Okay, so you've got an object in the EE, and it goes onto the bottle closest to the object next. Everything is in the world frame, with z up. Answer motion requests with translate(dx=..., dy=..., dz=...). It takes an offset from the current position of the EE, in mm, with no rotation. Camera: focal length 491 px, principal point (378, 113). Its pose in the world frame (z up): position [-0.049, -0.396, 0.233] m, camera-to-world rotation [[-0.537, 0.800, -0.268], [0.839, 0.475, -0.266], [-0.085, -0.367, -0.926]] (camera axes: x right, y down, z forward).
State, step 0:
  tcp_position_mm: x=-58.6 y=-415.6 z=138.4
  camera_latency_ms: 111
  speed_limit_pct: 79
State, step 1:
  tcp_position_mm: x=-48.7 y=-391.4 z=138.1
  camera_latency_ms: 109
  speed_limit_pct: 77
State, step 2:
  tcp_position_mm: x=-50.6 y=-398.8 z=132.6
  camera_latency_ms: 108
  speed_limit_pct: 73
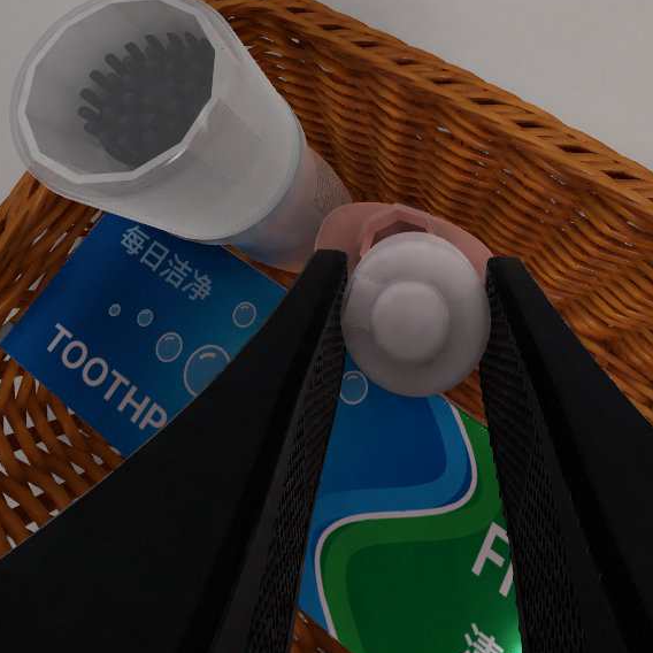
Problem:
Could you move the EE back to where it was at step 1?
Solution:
translate(dx=1.9, dy=7.4, dz=5.5)
